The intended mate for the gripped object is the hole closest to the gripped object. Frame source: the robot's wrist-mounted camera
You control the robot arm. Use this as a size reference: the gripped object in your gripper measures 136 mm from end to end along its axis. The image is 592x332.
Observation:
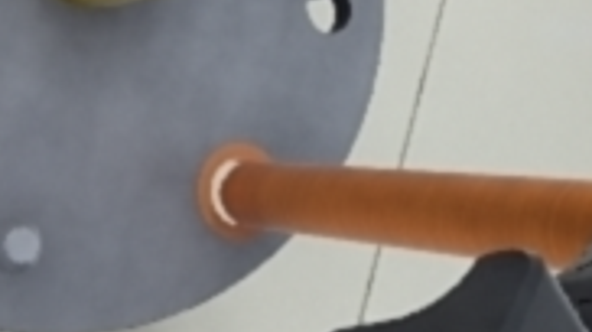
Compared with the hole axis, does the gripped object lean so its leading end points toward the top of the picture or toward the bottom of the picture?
Up
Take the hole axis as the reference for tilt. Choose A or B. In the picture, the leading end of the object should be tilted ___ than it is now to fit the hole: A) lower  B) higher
A
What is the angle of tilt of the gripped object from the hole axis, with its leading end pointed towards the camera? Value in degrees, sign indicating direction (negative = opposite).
-1
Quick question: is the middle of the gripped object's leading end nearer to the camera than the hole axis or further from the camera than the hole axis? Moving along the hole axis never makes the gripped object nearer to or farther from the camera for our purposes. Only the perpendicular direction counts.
Nearer
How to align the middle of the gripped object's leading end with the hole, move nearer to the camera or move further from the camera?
Further
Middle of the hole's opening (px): [240, 191]
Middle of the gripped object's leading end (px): [239, 192]
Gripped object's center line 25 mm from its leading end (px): [311, 199]
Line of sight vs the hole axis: 30°
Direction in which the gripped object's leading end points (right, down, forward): [-0.56, 0.03, 0.83]
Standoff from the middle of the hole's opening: 2 mm
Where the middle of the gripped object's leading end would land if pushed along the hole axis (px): [232, 193]
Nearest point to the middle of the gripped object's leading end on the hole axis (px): [247, 191]
